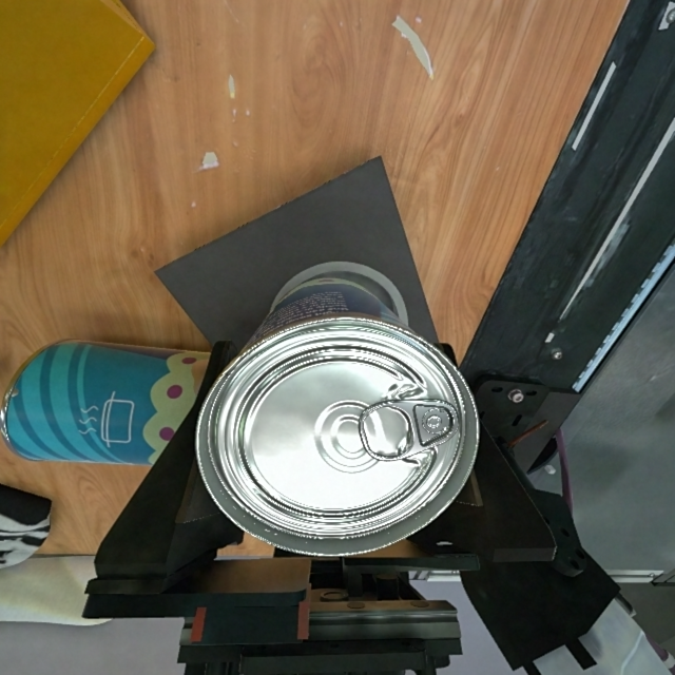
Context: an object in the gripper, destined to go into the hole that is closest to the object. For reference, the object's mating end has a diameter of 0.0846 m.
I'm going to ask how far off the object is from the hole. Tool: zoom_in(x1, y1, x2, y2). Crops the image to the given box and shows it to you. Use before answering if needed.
zoom_in(130, 260, 500, 630)
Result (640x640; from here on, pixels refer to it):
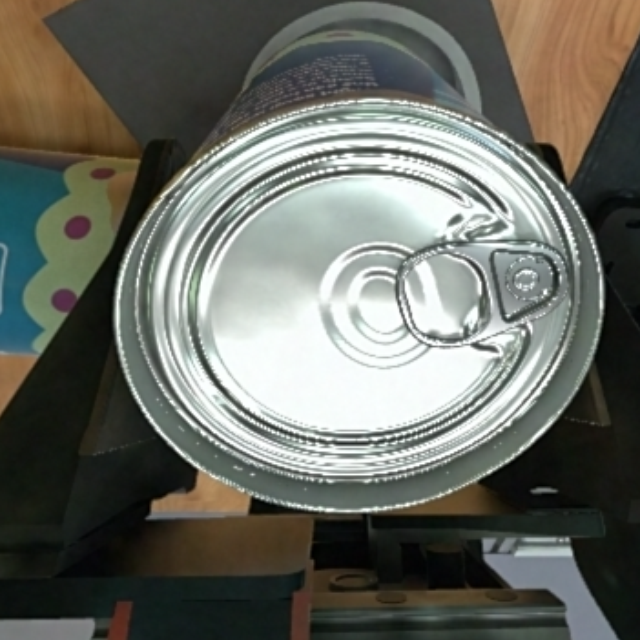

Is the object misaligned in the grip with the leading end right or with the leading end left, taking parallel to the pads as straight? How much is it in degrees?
Left, 1°

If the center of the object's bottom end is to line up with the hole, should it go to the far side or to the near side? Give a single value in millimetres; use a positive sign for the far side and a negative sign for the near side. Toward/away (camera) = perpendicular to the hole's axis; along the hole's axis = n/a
-1.2

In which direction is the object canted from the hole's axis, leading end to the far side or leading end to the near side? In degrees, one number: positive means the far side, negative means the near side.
11

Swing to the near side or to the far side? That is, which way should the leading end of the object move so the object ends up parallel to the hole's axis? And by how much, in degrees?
Near side, 11°

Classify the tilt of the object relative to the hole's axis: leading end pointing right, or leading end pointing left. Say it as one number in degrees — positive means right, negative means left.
-1

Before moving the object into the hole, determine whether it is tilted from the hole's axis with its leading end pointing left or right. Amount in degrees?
Left, 1°

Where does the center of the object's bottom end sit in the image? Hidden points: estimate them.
[345, 138]

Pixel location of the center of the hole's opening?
[361, 123]

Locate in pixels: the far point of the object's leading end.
[355, 233]

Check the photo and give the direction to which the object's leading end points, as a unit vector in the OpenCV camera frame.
[-0.06, -0.30, 0.95]

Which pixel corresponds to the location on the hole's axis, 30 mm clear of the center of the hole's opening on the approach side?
[367, 162]

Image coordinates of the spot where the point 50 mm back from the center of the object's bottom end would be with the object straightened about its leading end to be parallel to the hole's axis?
[350, 218]

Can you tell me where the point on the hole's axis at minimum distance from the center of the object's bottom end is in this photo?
[363, 133]

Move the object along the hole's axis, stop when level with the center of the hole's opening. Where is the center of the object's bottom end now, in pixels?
[344, 127]
